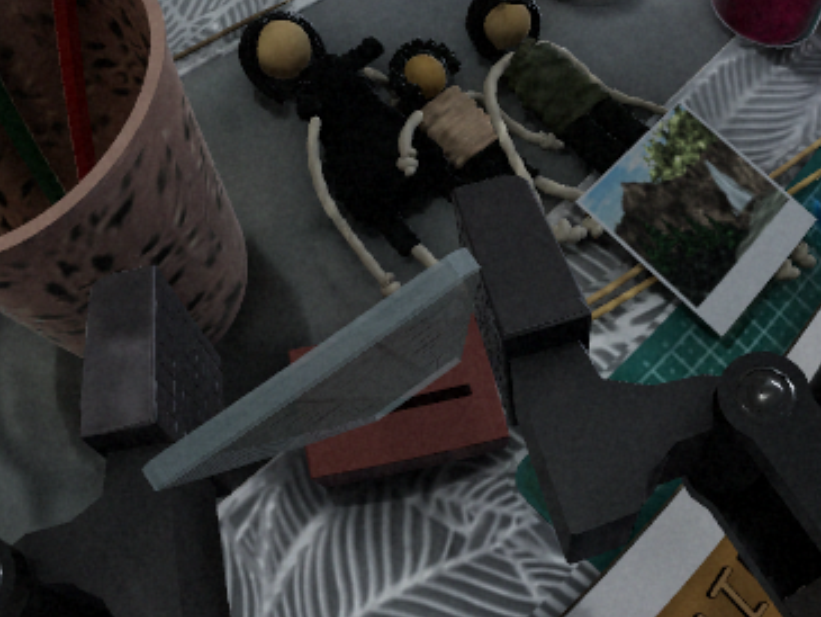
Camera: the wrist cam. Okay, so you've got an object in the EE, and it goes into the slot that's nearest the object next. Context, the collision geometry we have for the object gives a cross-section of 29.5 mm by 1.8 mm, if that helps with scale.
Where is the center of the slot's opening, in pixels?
[419, 400]

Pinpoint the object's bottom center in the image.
[417, 388]

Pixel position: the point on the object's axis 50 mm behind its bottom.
[407, 387]

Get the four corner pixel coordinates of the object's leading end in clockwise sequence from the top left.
[376, 414], [455, 357], [459, 362], [379, 419]

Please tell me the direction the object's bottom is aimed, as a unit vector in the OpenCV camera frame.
[-0.03, 0.31, 0.95]

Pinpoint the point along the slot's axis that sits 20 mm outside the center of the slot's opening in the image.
[416, 385]

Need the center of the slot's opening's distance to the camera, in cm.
22.1 cm

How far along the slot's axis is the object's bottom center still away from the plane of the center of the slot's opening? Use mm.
Hard to tell from nearly end-on: roughly 0 to 23 mm. A side view would settle it.

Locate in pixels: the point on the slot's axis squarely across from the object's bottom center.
[418, 396]

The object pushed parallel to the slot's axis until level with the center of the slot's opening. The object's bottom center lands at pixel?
[418, 392]

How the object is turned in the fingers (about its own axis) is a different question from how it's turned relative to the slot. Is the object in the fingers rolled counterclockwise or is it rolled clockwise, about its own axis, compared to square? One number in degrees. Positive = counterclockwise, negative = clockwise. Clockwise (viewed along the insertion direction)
21

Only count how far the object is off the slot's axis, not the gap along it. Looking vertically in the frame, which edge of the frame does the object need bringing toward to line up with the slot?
The bottom edge

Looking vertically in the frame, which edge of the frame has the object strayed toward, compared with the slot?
The top edge

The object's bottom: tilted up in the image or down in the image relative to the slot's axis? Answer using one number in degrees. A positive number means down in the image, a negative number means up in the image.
-13

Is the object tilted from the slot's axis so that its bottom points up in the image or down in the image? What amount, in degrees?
Up, 13 degrees

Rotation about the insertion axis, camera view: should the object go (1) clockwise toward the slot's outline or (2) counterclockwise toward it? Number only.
1

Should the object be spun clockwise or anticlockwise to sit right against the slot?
clockwise
